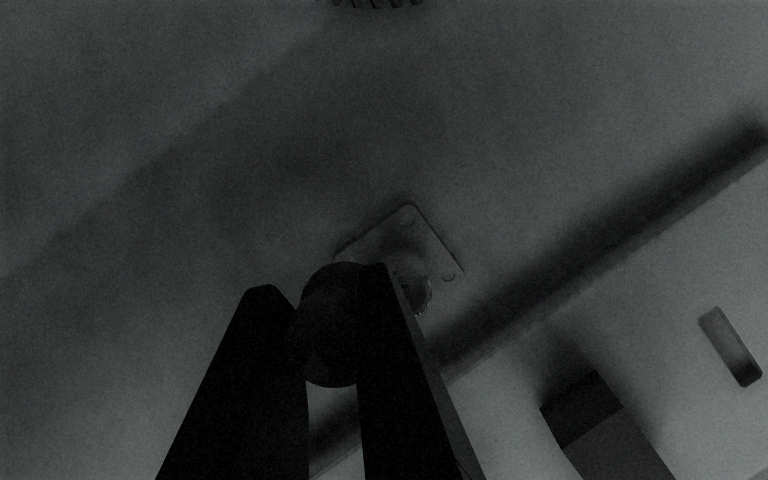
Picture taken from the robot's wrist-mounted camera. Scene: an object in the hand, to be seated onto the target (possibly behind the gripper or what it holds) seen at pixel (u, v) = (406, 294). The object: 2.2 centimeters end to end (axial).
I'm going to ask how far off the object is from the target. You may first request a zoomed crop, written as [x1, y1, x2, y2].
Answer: [230, 190, 490, 450]
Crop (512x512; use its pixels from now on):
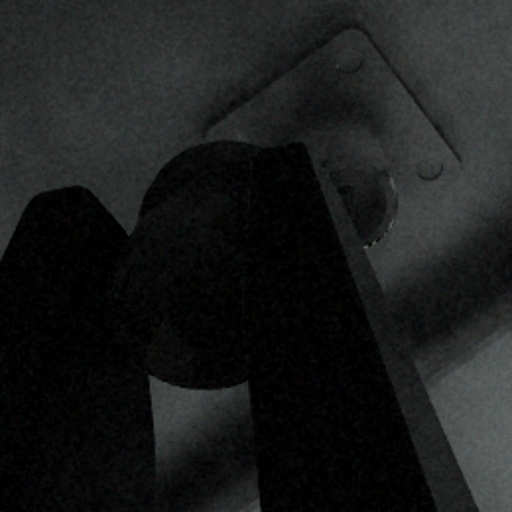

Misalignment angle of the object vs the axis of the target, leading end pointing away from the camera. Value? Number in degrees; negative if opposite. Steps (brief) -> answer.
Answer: Leading end at [235, 222]
20 mm back along its center line: [177, 346]
If it were straight, that would be at [242, 311]
The difference has a component of 25.7 px away from the camera
At about 13.53 px/mm, that's 25.7 / 13.53 = 1.9 mm
Its tail end leans asin(1.9 / 20) = 5° that way, so its leading end points towards the camera
Answer: -5

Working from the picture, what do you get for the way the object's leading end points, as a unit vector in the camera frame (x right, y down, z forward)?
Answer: [0.17, -0.37, 0.92]

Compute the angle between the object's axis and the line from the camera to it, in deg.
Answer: 28 degrees

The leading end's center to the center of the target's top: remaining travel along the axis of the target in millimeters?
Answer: 2.4 mm

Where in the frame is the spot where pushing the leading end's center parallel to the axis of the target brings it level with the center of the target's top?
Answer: [234, 213]

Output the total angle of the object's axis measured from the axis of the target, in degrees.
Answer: 15 degrees
